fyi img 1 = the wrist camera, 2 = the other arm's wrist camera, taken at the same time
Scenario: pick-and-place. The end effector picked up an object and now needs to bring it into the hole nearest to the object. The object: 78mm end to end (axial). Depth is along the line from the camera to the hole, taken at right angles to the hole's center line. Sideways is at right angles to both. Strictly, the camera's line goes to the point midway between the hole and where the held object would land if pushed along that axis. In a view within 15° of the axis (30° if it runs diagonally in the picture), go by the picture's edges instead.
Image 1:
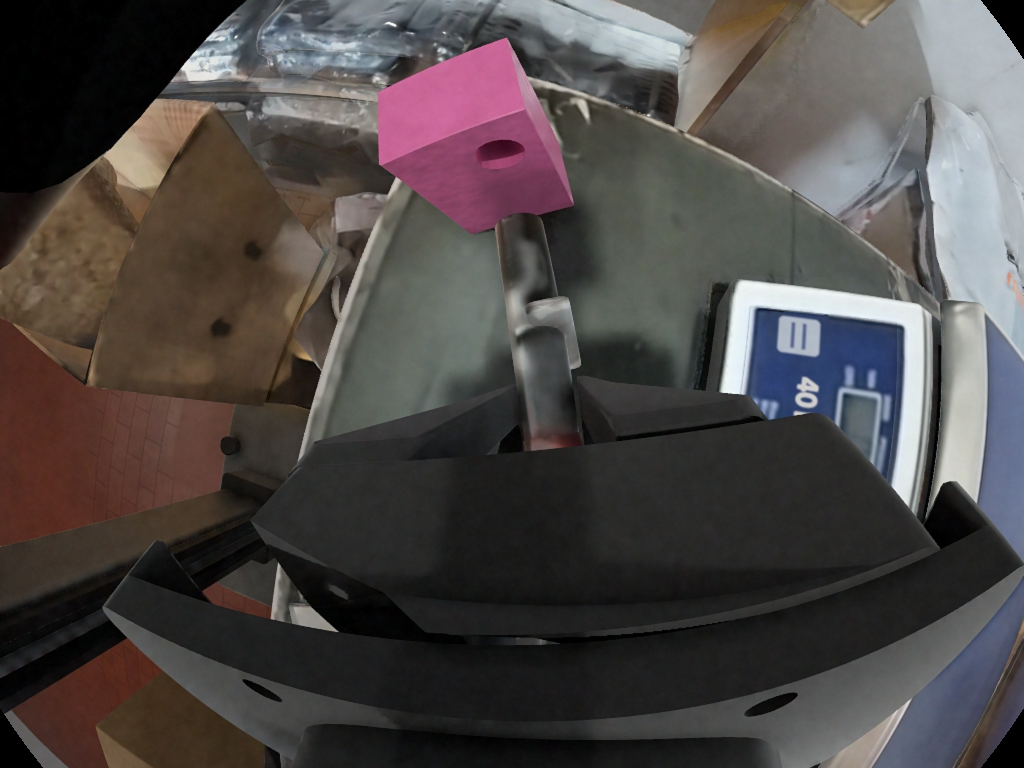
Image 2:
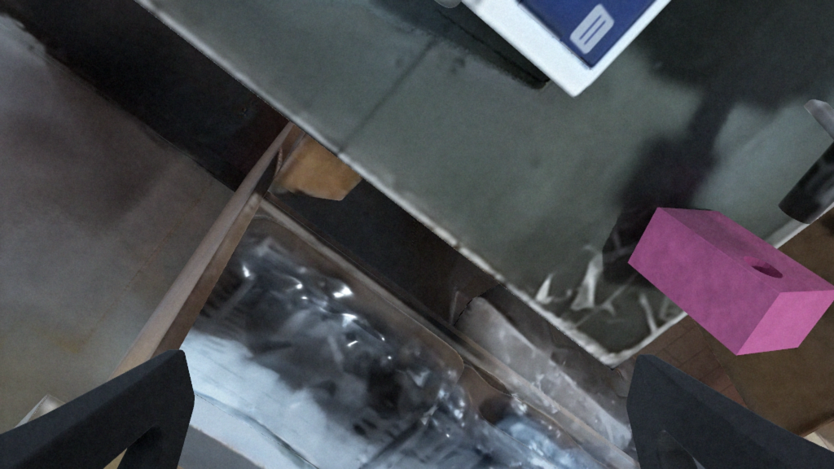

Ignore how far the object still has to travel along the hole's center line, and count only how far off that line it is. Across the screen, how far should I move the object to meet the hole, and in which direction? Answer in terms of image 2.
2 mm to the right

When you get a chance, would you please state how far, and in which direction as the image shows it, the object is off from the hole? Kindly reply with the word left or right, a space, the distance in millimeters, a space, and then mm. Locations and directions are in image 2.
left 2 mm

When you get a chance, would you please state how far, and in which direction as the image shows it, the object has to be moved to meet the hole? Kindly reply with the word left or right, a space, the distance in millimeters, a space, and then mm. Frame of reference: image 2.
right 2 mm

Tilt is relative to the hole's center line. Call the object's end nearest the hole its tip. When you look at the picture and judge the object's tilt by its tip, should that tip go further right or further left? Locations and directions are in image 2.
The tip should go further right.

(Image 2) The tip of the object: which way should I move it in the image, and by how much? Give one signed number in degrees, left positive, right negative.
-8°

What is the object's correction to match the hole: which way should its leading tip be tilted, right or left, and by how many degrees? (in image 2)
Right, 8 degrees

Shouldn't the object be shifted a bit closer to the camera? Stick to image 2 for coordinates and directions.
No

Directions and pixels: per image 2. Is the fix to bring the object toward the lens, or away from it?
Away from the lens, 1 mm.

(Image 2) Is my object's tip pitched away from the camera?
Yes.
